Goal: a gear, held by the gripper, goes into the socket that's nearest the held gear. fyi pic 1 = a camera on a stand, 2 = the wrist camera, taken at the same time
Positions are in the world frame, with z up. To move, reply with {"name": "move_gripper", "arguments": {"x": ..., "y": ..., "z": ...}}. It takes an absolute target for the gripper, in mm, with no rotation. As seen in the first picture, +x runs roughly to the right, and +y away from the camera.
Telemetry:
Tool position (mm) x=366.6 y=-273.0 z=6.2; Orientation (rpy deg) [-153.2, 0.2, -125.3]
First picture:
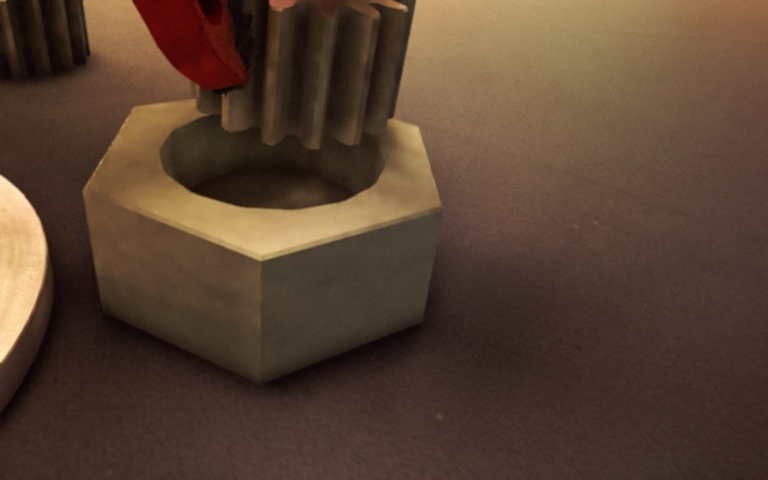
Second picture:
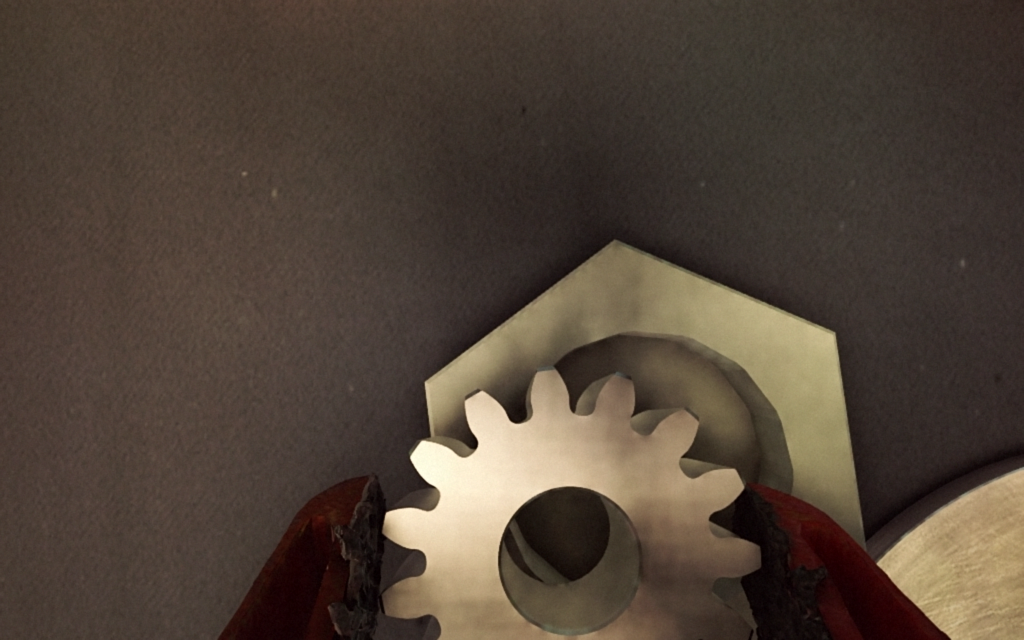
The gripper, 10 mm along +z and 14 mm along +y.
{"name": "move_gripper", "arguments": {"x": 366.6, "y": -259.0, "z": 16.2}}
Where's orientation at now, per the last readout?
[-153.2, 0.2, -125.3]
